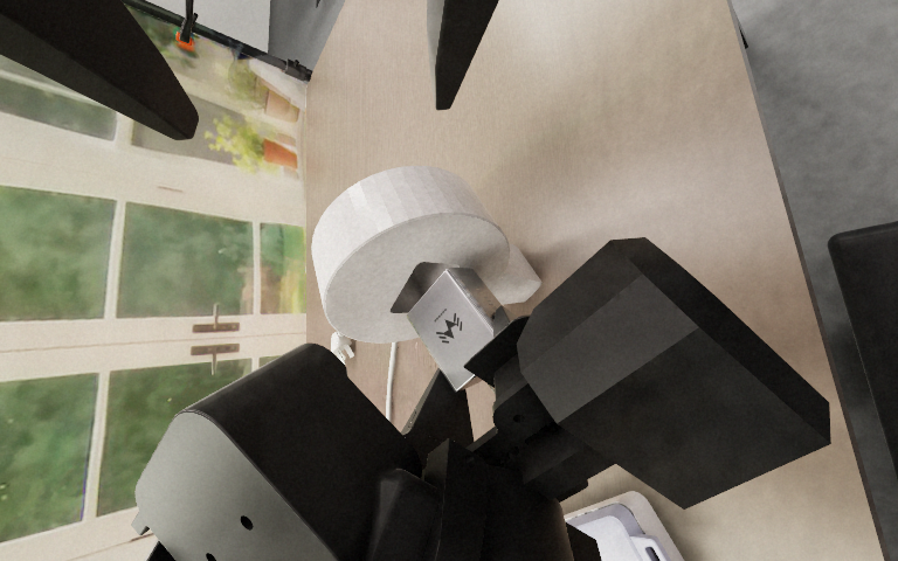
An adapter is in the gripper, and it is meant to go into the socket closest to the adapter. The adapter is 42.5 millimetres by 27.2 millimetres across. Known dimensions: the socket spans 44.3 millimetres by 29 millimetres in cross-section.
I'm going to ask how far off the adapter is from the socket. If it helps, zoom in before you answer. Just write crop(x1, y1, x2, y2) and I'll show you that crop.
crop(350, 210, 530, 390)
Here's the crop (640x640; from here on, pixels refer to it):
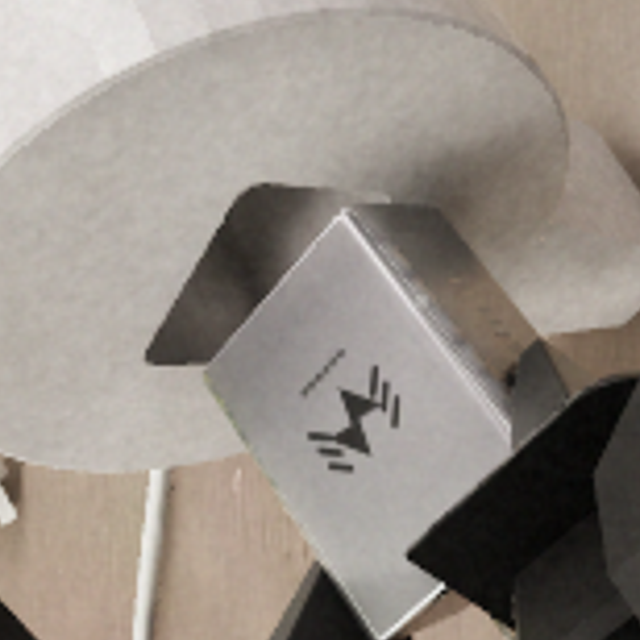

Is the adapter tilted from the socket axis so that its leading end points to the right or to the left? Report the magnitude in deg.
10° left

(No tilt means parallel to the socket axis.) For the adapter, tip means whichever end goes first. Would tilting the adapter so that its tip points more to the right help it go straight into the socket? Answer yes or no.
yes

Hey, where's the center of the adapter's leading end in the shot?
(318, 290)

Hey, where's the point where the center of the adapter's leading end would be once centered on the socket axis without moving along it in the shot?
(275, 304)

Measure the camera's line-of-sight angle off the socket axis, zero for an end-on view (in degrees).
56

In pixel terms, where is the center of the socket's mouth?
(265, 282)

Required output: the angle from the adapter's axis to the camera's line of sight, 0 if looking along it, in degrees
67

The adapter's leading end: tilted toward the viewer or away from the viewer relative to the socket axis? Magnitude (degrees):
10° toward

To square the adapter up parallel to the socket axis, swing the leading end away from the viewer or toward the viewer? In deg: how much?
10° away

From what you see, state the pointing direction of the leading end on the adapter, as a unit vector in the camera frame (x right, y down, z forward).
[-0.55, -0.74, 0.39]

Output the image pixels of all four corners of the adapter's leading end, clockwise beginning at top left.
(348, 197), (443, 203), (295, 366), (191, 379)

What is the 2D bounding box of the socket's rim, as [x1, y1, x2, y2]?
[136, 181, 399, 365]

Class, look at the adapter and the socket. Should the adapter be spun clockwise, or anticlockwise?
anticlockwise

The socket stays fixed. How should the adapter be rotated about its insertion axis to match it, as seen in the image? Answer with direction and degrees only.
counterclockwise 12 degrees

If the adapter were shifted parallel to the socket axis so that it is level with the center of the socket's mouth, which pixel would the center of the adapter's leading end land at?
(308, 268)

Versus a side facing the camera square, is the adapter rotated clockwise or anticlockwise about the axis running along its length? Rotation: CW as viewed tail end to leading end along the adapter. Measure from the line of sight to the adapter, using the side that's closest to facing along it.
anticlockwise

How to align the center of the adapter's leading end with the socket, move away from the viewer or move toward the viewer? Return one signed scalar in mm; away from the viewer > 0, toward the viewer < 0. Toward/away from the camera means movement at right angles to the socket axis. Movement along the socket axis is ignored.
-1.6
